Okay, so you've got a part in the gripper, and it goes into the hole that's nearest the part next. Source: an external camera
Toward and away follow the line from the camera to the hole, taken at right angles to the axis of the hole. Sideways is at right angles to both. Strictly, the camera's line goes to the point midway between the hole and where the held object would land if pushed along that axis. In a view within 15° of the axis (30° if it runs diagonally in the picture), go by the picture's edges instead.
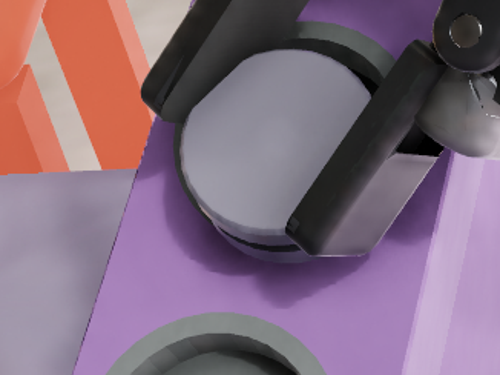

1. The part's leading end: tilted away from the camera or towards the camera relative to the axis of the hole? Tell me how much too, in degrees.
1° away
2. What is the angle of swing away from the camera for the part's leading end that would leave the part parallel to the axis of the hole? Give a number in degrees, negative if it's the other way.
-1
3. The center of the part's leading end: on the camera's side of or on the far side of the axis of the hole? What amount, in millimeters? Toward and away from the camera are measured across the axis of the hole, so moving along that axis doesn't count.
9.1 mm to the camera's side
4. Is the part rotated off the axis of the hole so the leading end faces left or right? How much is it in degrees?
0°
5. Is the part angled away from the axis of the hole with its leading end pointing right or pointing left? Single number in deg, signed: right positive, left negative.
0
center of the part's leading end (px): [296, 174]
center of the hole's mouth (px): [294, 130]
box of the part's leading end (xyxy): [203, 89, 390, 265]
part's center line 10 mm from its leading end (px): [284, 151]
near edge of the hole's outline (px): [336, 216]
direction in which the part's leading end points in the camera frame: [0.16, 0.47, 0.87]
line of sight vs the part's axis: 26°
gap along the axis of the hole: 2.0 mm
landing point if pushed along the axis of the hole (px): [298, 179]
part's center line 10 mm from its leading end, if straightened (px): [284, 150]
